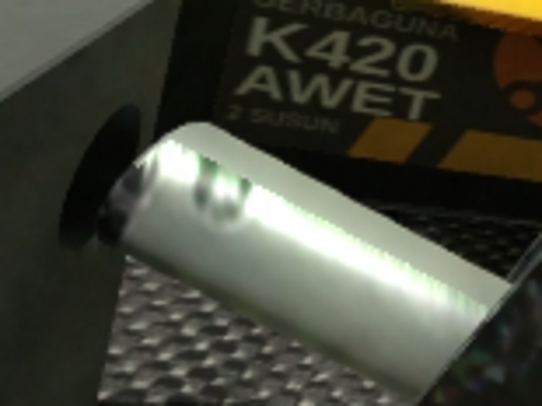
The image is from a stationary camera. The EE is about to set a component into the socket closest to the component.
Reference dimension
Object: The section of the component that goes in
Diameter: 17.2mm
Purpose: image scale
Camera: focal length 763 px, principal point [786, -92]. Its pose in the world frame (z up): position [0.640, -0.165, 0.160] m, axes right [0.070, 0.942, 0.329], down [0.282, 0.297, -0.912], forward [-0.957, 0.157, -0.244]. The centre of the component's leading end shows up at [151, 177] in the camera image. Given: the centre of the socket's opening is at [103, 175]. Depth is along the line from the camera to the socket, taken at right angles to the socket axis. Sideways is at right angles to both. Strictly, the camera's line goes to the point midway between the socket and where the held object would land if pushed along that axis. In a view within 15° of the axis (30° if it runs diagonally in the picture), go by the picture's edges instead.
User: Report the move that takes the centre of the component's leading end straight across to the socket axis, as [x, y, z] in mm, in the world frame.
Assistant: [0.2, 0.0, -0.4]

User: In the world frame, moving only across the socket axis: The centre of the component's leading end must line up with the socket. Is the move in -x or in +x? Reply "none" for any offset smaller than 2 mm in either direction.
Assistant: none

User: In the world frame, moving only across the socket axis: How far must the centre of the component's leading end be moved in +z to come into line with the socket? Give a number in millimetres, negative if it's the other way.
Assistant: 0

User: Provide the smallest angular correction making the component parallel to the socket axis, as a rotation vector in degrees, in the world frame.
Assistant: [12, 2, 18]

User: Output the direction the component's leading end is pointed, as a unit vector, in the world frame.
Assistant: [-0.13, -0.97, 0.20]

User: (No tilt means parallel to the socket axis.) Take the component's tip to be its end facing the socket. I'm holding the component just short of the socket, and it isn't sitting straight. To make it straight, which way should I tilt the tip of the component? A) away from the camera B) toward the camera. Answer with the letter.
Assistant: B

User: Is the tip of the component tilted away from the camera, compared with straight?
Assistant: Yes

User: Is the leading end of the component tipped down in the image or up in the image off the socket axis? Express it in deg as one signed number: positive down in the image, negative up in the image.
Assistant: -20.7

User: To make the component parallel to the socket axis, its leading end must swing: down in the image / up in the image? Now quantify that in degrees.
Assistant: Down, 20.7 degrees
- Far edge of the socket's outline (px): [127, 177]
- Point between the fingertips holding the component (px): [440, 401]
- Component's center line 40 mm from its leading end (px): [415, 315]
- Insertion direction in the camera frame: [-0.91, -0.24, -0.34]
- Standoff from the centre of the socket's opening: 5 mm
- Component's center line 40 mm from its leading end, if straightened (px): [462, 208]
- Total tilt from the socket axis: 21.7 degrees
